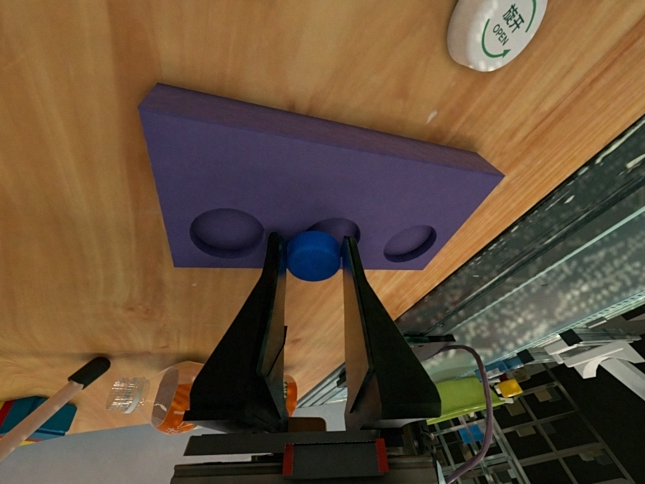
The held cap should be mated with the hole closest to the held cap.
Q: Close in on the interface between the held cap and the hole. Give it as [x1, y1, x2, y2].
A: [250, 150, 440, 340]
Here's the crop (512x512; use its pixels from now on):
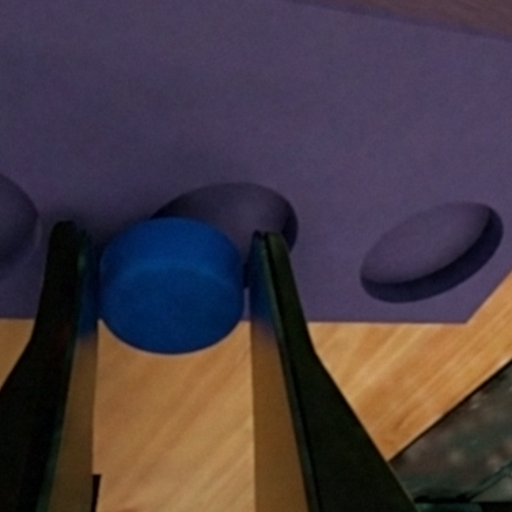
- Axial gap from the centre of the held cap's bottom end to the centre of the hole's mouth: 3.4 mm
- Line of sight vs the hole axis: 49 degrees
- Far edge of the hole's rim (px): [228, 294]
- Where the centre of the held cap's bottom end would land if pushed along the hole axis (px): [168, 259]
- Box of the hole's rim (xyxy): [134, 182, 297, 298]
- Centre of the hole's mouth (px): [217, 245]
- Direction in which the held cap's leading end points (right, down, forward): [-0.03, -0.69, 0.73]
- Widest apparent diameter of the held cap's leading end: 142 px
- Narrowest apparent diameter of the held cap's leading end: 99 px

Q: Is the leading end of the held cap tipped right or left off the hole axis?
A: Right
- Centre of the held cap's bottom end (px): [171, 270]
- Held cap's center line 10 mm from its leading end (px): [171, 305]

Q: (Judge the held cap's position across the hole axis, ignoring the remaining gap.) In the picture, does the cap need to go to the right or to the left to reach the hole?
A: It needs to go to the right.

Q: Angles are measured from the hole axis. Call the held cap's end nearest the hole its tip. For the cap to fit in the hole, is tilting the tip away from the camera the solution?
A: No
